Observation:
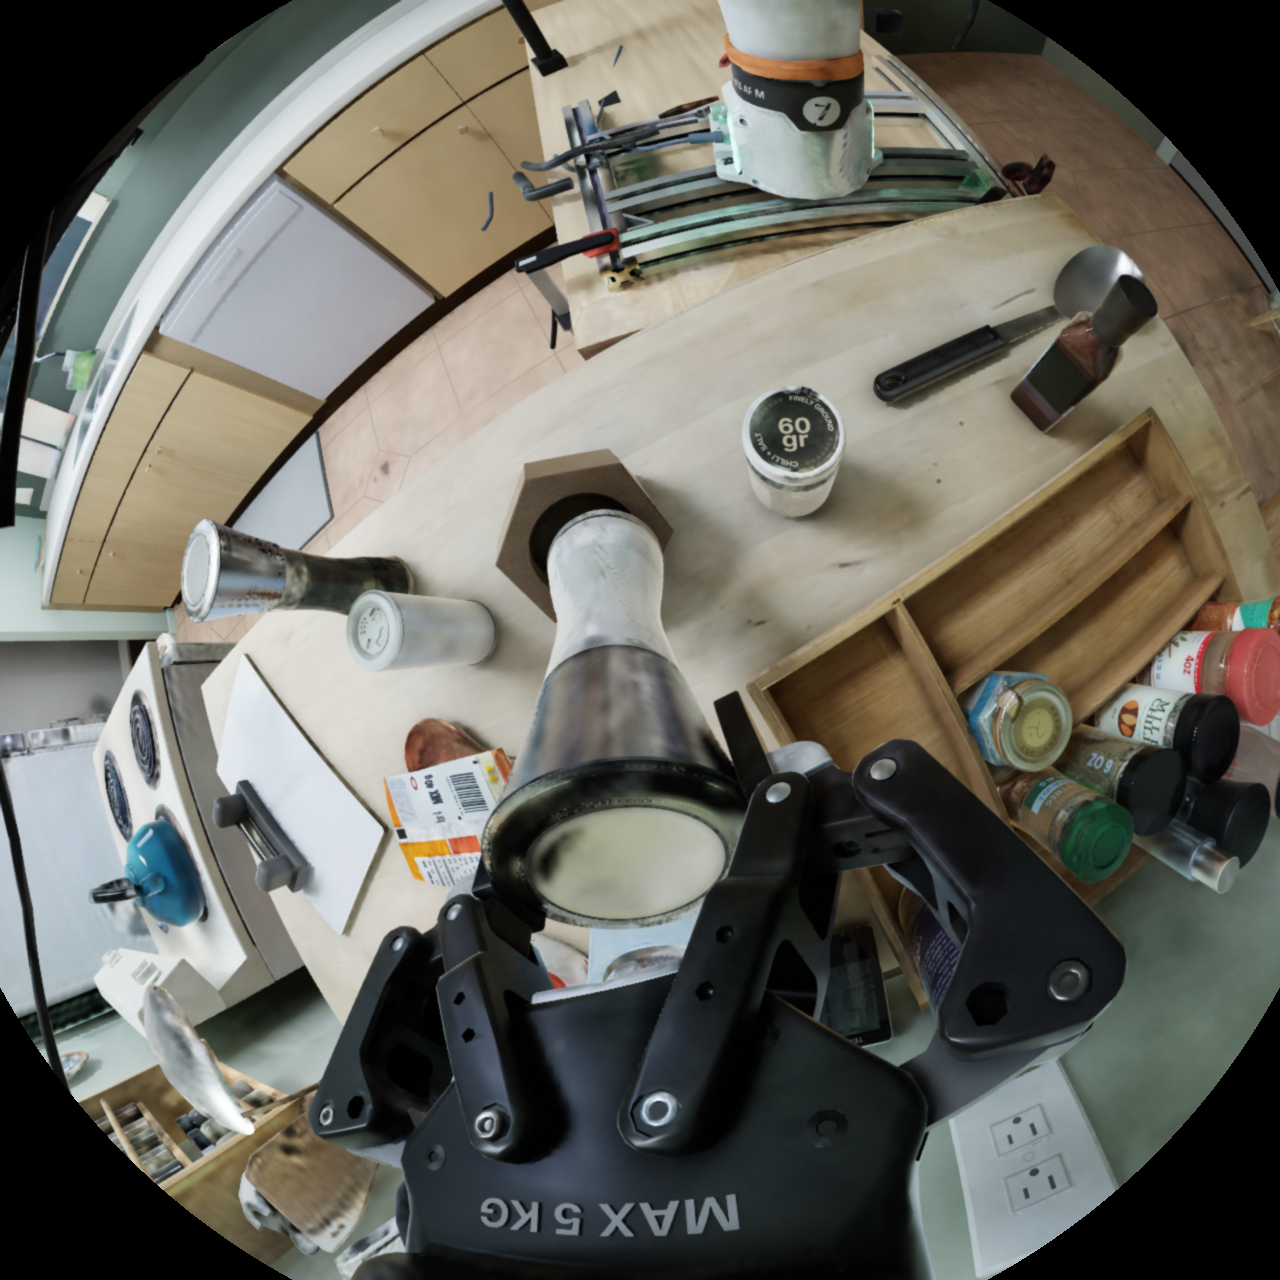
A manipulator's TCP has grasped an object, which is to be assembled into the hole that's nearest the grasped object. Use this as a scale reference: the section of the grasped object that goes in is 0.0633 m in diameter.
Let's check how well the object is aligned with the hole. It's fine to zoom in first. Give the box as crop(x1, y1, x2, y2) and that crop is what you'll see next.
crop(460, 210, 1050, 800)
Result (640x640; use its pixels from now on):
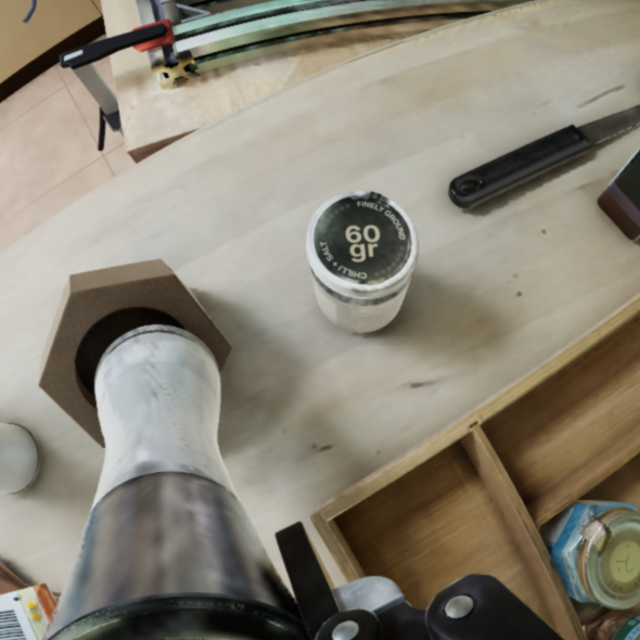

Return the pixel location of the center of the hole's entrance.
[136, 365]

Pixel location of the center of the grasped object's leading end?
[157, 385]

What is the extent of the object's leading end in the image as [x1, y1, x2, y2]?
[94, 324, 220, 442]

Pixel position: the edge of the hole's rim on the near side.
[115, 310]

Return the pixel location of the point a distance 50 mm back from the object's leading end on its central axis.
[160, 427]

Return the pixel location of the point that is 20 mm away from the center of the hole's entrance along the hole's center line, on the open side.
[141, 381]

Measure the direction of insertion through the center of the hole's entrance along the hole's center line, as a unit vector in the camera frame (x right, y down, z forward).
[-0.22, -0.53, 0.82]

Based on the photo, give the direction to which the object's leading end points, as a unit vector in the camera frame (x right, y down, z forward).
[-0.08, -0.48, 0.87]

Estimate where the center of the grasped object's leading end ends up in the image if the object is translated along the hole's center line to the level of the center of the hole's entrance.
[152, 373]

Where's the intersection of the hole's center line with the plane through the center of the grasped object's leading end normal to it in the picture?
[140, 378]

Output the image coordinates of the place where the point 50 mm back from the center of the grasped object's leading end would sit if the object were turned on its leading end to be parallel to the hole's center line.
[176, 433]

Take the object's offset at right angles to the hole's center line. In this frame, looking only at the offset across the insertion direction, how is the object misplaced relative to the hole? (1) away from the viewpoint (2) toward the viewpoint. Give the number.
1

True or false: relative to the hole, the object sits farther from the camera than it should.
True

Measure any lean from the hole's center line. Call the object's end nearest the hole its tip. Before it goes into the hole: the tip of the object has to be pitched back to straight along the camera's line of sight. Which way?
Toward the lens

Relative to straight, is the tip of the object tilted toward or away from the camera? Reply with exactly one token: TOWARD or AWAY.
AWAY

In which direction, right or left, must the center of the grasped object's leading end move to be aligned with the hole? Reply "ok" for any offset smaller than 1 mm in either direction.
Left

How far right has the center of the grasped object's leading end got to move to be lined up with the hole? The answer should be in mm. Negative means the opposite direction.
-7

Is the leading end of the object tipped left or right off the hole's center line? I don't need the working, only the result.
Right

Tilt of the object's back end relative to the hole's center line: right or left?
Left
